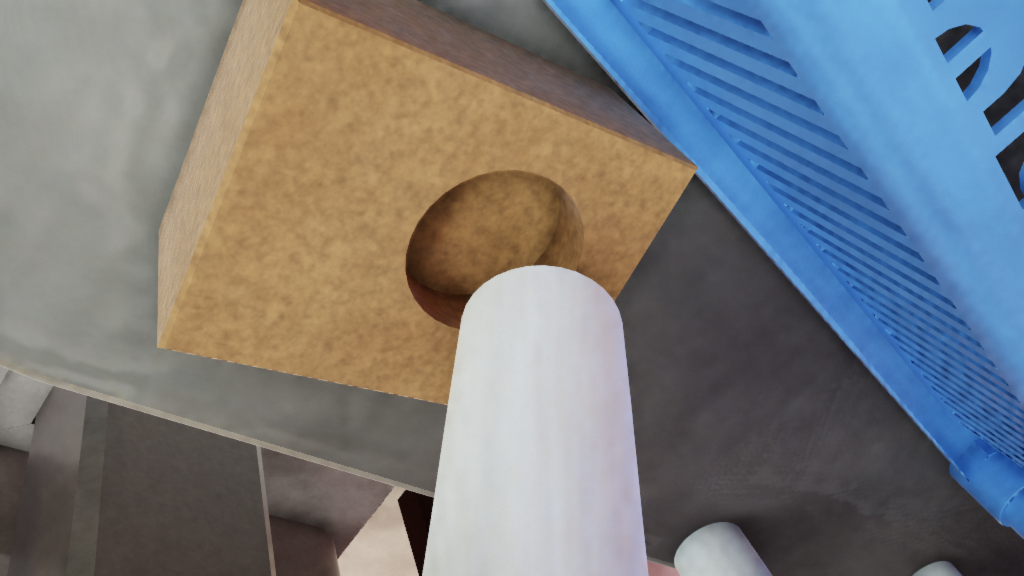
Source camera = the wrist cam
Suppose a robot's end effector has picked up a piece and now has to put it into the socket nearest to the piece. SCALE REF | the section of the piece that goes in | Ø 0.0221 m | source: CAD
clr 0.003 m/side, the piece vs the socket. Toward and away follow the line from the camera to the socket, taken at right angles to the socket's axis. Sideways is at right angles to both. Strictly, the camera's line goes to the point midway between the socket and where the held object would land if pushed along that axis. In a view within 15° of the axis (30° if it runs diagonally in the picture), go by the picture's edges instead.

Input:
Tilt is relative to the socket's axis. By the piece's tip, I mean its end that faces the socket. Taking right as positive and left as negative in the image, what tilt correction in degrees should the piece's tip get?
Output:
-19.1°
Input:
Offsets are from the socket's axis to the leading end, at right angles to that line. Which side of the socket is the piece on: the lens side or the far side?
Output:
the far side
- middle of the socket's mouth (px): [497, 255]
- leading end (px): [541, 329]
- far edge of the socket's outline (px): [532, 316]
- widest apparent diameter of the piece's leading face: 161 px
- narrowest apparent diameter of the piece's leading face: 126 px
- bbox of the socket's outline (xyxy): [406, 170, 583, 331]
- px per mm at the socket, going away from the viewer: 5.3
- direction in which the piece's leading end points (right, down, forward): [0.04, -0.58, 0.81]
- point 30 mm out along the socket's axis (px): [569, 378]
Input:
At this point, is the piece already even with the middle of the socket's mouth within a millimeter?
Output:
no
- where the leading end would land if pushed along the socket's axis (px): [503, 264]
